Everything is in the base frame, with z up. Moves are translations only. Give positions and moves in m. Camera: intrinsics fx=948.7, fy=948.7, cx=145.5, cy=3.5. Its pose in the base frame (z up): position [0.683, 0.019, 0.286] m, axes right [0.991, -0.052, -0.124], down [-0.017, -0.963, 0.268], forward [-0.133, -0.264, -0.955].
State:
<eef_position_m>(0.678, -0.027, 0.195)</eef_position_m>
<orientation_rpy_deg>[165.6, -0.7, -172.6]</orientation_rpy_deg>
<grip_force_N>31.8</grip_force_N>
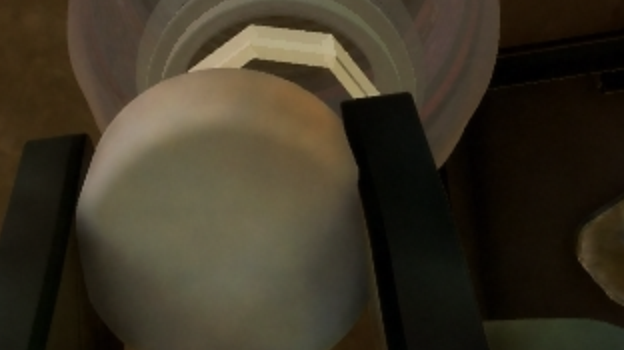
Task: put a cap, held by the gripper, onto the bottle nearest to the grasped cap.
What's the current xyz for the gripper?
(0.678, -0.027, 0.195)

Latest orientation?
[165.6, -0.7, -172.6]

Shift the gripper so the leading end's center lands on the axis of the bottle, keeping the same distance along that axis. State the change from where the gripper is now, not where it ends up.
(0.005, 0.003, 0.000)

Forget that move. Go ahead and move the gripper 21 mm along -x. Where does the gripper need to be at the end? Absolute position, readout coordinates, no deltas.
(0.657, -0.027, 0.195)
